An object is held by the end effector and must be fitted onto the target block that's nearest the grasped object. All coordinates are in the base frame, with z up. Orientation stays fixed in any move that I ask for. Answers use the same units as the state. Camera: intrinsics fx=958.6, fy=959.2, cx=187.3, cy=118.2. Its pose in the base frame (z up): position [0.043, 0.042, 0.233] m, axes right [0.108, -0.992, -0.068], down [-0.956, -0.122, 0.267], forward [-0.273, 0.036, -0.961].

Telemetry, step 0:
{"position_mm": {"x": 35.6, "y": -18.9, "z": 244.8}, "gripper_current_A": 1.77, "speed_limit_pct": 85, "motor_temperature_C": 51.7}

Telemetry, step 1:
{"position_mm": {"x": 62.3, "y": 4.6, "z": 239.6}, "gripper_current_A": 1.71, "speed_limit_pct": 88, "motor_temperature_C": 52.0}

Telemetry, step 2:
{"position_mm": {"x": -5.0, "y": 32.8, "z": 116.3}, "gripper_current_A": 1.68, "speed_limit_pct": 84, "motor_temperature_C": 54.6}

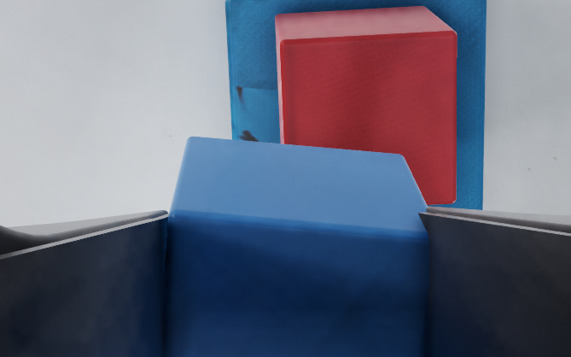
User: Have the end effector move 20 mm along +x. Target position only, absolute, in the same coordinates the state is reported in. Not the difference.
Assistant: {"x": 15.0, "y": 32.8, "z": 116.3}

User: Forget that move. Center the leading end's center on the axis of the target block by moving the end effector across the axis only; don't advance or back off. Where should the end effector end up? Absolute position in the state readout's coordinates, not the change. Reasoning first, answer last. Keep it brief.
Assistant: Now at {"x": -5.0, "y": 32.8, "z": 116.3}
Move by {"x": 10.4, "y": -13.7, "z": 0.0}
x: -5.0 + 10.4 = 5.4
y: 32.8 - 13.7 = 19.1
z: 116.3 + 0.0 = 116.3
Answer: {"x": 5.4, "y": 19.1, "z": 116.3}
